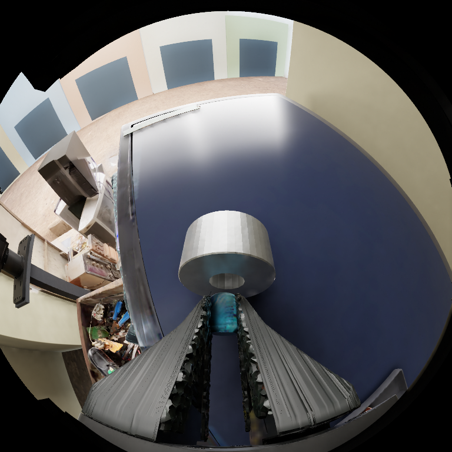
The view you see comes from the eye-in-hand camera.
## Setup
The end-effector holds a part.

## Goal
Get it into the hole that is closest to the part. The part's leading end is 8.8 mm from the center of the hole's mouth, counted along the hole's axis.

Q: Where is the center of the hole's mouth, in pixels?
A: (226, 281)
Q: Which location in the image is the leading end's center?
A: (223, 296)
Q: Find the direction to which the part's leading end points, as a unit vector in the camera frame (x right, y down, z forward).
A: [0.00, -0.69, 0.72]
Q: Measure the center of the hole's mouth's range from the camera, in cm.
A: 10.5 cm
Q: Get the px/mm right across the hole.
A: 1.7
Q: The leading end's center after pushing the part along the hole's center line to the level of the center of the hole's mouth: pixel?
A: (224, 283)
